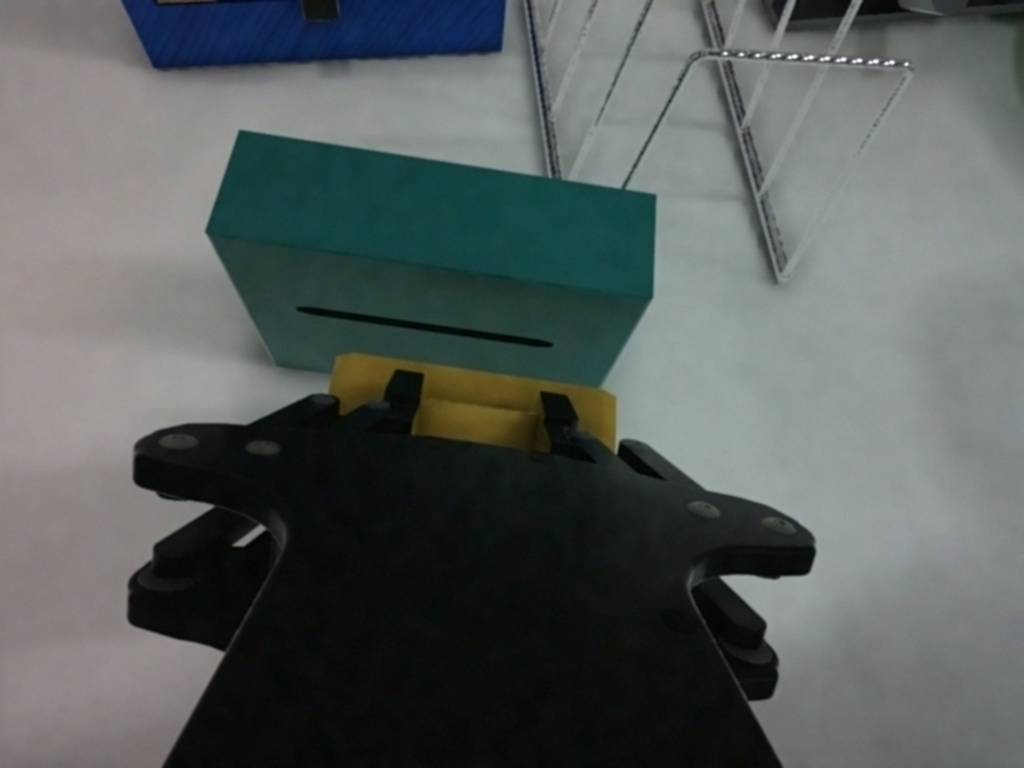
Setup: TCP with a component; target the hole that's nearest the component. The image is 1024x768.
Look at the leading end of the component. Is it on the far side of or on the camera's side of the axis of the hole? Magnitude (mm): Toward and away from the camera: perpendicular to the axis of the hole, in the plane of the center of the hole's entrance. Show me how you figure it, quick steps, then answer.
Leading end at (479, 374), hole at (426, 327)
Gap along the axis ≈ 17.6 mm
Pushed straight in, it lands at (487, 313)
Its miss has a component of 23.6 px towards the camera
Scale that way ≈ 1.71 px/mm
Offset = 23.6 / 1.71 = 13.8 mm
Answer: Camera's side, 13.8 mm
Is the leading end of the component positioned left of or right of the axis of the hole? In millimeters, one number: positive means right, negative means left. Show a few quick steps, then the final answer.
Leading end at (479, 374), hole at (426, 327)
Gap along the axis ≈ 17.6 mm
Pushed straight in, it lands at (487, 313)
Its miss has a component of 58.8 px right
Scale that way ≈ 3.71 px/mm
Offset = 58.8 / 3.71 = 15.8 mm
Answer: 15.8
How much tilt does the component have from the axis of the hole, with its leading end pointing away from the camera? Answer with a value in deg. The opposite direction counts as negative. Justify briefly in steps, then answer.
Leading end at (479, 374)
10 mm back along its center line: (475, 409)
If it were straight, that would be at (474, 411)
The difference has a component of 1.2 px towards the camera
At about 1.43 px/mm, that's 1.2 / 1.43 = 0.8 mm
Its back end leans asin(0.8 / 10) = 5° that way, so its leading end points away from the camera
Answer: 5
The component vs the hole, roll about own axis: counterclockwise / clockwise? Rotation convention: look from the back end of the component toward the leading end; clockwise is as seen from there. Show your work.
Across its leading end, its midline runs from (338, 353) to (615, 394)
Matched to the hole, that would run from (339, 356) to (616, 392)
So it's rolled about 2° clockwise
Answer: Clockwise
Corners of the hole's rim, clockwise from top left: (294, 304), (554, 341), (551, 349), (298, 312)
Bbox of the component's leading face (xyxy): [338, 349, 617, 397]
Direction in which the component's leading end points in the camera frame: [0.09, -0.88, 0.46]
